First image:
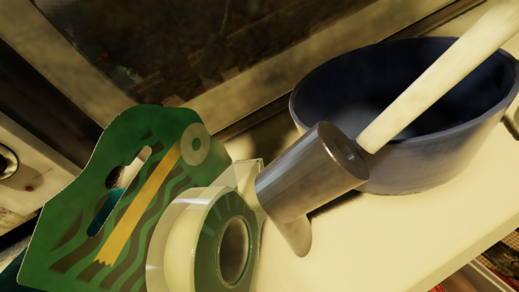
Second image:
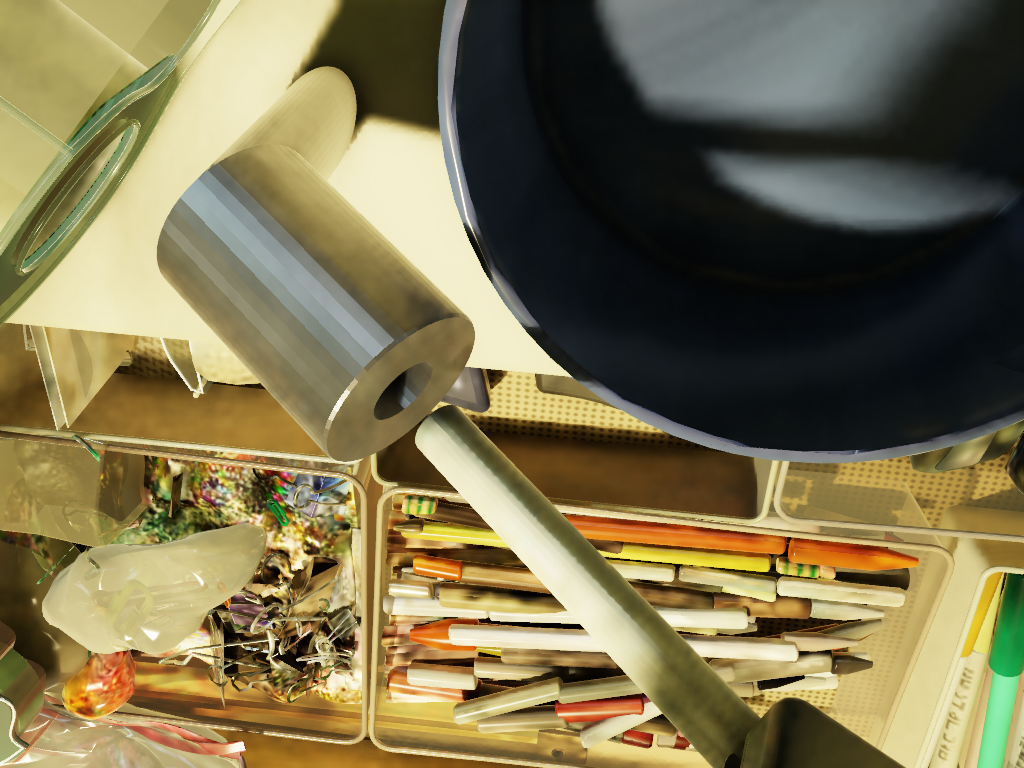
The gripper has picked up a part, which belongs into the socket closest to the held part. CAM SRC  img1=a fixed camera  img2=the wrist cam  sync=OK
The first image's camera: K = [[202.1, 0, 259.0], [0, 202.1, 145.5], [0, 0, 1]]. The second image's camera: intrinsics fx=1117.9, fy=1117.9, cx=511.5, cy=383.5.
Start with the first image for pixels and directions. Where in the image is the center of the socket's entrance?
(344, 148)
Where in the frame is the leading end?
(364, 146)
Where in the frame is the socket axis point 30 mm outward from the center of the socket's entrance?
(430, 88)
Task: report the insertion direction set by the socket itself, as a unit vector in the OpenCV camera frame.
[-0.59, 0.58, 0.57]
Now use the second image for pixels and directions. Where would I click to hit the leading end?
(436, 425)
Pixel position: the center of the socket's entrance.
(403, 391)
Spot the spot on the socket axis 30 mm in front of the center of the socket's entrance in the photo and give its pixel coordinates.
(552, 544)
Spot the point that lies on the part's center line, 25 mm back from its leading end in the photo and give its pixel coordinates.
(552, 547)
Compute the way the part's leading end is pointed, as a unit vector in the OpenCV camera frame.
[-0.63, -0.62, 0.46]
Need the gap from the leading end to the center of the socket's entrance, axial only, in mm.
5.8
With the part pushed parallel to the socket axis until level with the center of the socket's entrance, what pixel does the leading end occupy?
(409, 397)
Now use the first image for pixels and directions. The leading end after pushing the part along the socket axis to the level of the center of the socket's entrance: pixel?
(350, 155)
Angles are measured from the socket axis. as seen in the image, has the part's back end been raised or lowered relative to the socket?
it's been raised.
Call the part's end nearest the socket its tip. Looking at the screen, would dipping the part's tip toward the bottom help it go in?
No
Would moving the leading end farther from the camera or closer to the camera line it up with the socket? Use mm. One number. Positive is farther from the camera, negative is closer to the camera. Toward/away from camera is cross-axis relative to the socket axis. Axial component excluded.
-0.5
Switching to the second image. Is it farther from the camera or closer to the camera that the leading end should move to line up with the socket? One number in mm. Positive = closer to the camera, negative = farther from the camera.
+3.3
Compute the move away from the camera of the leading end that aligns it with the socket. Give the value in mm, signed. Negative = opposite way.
-3.3
